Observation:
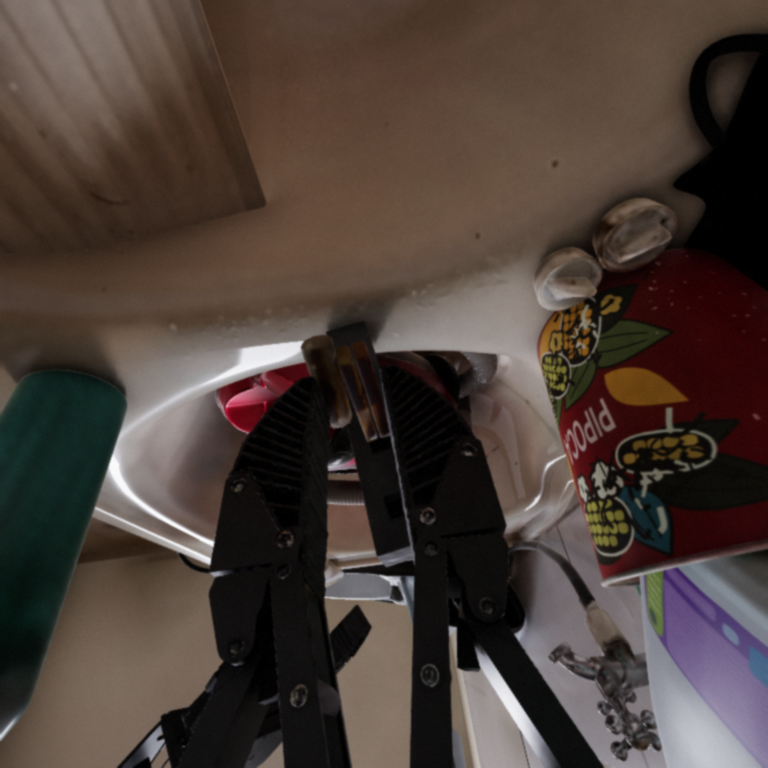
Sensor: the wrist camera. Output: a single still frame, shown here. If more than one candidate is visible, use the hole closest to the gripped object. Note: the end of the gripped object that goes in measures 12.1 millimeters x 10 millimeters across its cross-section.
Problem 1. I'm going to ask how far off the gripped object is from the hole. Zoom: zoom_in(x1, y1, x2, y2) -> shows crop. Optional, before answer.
zoom_in(320, 360, 430, 470)
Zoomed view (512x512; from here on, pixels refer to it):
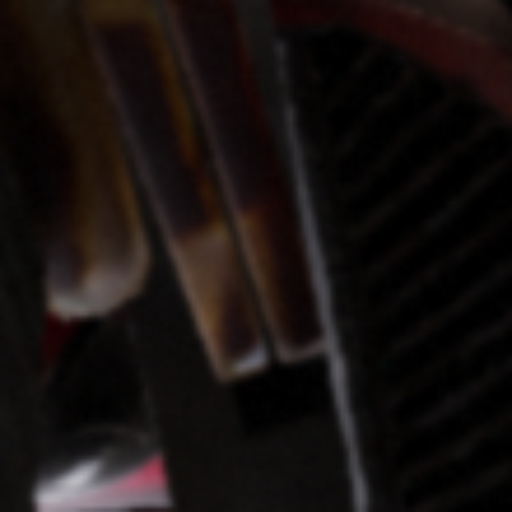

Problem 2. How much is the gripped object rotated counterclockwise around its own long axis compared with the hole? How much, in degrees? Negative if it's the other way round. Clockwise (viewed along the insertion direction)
0

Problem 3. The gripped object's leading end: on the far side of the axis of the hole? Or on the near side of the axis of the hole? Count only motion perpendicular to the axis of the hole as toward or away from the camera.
near side

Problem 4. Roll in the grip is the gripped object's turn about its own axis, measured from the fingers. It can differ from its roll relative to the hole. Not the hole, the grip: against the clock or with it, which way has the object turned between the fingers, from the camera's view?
against

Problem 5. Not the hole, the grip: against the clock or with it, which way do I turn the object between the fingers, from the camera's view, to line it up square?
with

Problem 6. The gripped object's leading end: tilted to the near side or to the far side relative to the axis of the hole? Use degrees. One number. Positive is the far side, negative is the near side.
-6

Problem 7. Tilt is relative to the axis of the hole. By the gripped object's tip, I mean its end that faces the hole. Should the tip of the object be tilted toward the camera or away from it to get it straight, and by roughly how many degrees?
Away from the camera, 6°
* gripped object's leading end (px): (266, 331)
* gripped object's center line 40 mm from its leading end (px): (184, 73)
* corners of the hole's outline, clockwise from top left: (217, 350), (329, 315), (355, 400), (239, 437)
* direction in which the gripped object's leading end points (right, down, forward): [0.16, 0.66, 0.74]
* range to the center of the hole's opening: 19.4 cm
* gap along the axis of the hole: 14.1 mm
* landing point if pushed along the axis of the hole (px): (288, 391)
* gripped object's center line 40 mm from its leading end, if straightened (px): (183, 112)
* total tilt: 6°
